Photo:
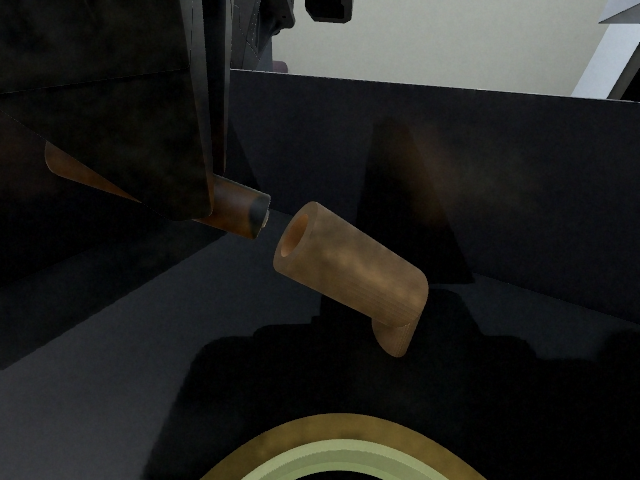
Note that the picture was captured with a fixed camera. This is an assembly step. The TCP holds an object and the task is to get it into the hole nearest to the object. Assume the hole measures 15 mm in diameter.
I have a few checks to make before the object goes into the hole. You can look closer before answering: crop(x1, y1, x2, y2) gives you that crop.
crop(210, 160, 340, 290)
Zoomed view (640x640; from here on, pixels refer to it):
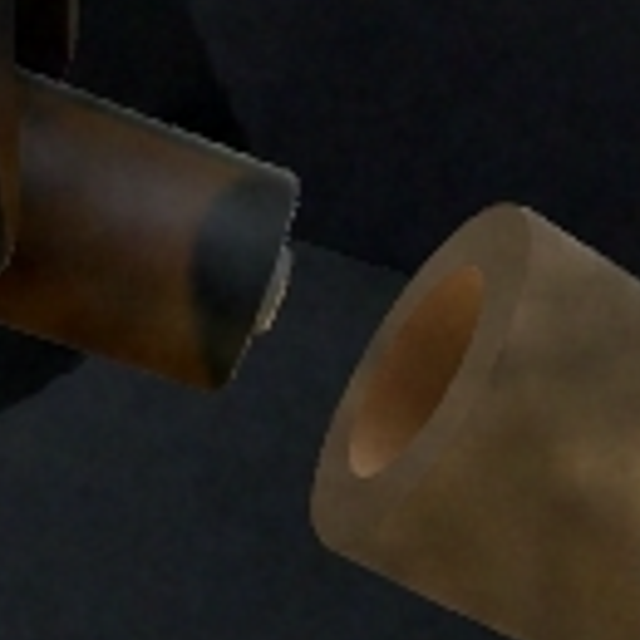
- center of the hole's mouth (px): (414, 369)
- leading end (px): (279, 293)
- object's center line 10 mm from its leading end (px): (115, 234)
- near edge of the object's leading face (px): (288, 301)
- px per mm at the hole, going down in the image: 15.8
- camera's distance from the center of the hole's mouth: 8.1 cm
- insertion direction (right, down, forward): [0.79, 0.47, 0.39]
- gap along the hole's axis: 9.7 mm
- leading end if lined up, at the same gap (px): (280, 293)
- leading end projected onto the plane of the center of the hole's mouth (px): (412, 369)
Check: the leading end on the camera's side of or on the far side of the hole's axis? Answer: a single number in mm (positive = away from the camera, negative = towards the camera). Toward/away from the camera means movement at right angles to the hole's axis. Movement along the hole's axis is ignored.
+0.3
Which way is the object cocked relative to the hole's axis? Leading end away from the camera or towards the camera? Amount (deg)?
6.0° towards
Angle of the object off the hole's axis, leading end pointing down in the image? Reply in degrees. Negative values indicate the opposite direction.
-10.0
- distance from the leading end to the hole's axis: 0.3 mm
